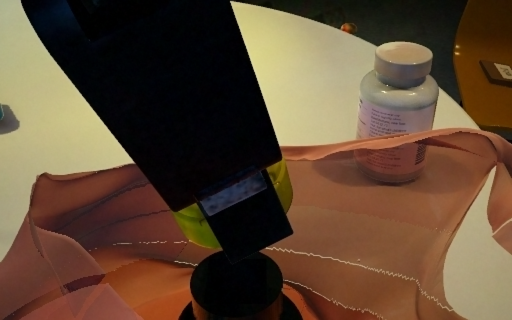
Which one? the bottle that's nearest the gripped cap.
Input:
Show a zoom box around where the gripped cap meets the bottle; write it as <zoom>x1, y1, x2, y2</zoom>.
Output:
<zoom>140, 110, 350, 320</zoom>
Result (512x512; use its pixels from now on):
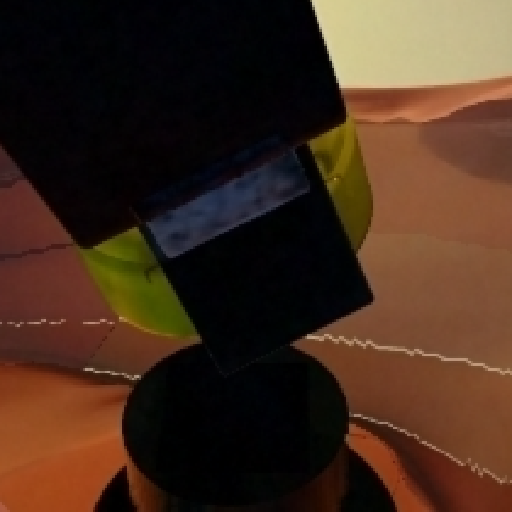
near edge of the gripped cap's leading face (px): (241, 332)
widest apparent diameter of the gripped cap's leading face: 289 px
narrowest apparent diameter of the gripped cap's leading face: 185 px
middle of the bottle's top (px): (235, 415)
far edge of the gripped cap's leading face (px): (225, 141)
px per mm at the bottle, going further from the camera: 5.2
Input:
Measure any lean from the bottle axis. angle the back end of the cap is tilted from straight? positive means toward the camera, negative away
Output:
+2.5°
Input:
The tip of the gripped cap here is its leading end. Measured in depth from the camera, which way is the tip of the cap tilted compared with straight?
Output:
Away from the camera
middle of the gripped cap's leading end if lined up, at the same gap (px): (226, 274)
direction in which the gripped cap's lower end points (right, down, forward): [0.27, 0.76, 0.59]
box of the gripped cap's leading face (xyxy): [97, 134, 373, 338]
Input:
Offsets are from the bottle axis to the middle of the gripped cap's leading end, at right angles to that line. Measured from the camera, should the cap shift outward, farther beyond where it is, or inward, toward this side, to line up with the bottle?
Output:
Inward
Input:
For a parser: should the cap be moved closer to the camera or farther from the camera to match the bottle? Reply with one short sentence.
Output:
It should be moved closer to the camera.
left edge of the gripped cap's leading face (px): (97, 264)
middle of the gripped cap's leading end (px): (232, 228)
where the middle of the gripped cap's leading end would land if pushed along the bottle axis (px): (241, 367)
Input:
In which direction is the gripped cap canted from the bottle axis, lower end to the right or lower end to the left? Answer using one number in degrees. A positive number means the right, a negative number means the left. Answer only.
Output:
+14.5
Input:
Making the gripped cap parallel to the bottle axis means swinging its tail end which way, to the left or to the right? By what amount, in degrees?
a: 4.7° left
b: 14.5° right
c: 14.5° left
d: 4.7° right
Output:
b
